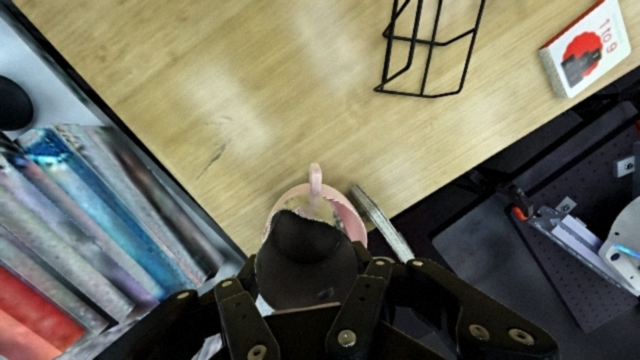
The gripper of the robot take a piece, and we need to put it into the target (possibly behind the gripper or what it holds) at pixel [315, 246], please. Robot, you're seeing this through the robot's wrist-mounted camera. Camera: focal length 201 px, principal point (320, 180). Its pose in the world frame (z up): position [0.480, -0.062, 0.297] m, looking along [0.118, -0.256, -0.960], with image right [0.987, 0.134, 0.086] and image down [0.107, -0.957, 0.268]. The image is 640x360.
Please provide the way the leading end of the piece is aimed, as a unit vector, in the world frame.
[0.04, -0.19, -0.98]
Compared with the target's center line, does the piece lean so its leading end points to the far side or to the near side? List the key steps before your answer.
Leading end at (307, 229)
50 mm back along its center line: (307, 248)
If it were straight, that would be at (308, 259)
The difference has a component of 10.3 px to the near side
At about 1.04 px/mm, that's 10.3 / 1.04 = 9.9 mm
Its tail end leans asin(9.9 / 50) = 11° that way, so its leading end points to the far side
Answer: far side
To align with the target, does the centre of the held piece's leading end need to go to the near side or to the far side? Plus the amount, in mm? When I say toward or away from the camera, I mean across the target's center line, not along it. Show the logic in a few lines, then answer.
Leading end at (307, 229), target at (315, 246)
Gap along the axis ≈ 14.8 mm
Pushed straight in, it lands at (306, 222)
Its miss has a component of 24.1 px to the near side
Scale that way ≈ 0.76 px/mm
Offset = 24.1 / 0.76 = 31.7 mm
Answer: 31.7 mm to the far side
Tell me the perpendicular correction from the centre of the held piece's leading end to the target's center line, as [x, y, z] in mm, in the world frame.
[13.6, -29.4, 0.0]
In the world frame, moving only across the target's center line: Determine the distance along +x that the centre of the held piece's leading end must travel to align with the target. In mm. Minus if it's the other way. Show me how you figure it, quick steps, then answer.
Move right ≈ 7.6 mm, along [0.98, 0.19, 0.00]
Move to the far side ≈ 31.5 mm, along [0.19, -0.98, 0.00]
x: 7.6 × 0.98 + 31.5 × 0.19 = 13.4 mm
Answer: 13.4
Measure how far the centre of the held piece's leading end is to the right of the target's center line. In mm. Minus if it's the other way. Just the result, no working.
-7.6
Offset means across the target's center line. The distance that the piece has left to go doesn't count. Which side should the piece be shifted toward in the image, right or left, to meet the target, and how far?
Right, 7.6 mm
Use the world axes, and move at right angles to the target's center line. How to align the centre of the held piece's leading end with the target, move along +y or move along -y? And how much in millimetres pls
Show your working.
Move right ≈ 7.6 mm, along [0.98, 0.19, 0.00]
Move to the far side ≈ 31.5 mm, along [0.19, -0.98, 0.00]
y: 7.6 × 0.19 + 31.5 × -0.98 = -29.4 mm
Answer: 29.4 mm -y
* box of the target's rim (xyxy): [262, 198, 365, 288]
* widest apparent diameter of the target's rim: 103 px
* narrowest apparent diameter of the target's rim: 89 px
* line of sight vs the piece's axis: 18 deg
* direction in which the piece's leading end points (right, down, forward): [-0.07, -0.07, 0.99]
